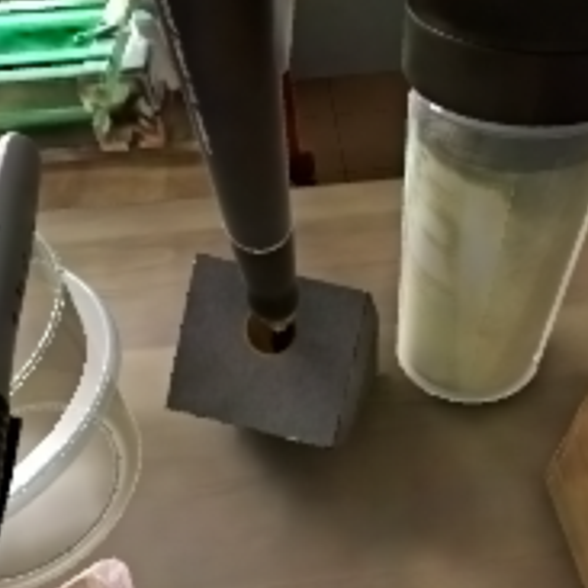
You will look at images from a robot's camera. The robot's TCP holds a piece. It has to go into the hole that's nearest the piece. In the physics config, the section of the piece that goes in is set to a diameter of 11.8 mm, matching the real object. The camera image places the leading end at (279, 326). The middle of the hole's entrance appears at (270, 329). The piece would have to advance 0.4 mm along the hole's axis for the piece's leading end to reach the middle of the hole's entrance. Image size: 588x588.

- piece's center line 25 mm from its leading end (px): (271, 286)
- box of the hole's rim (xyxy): [246, 304, 294, 354]
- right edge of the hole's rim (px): (295, 329)
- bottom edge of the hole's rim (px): (270, 354)
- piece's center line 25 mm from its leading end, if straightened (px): (252, 310)
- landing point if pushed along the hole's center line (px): (279, 326)
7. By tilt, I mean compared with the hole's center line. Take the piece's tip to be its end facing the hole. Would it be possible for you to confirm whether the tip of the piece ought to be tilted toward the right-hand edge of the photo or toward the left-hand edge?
It ought to be tilted toward the right-hand edge.
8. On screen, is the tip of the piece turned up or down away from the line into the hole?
down
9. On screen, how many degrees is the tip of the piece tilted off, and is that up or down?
11.5°, down
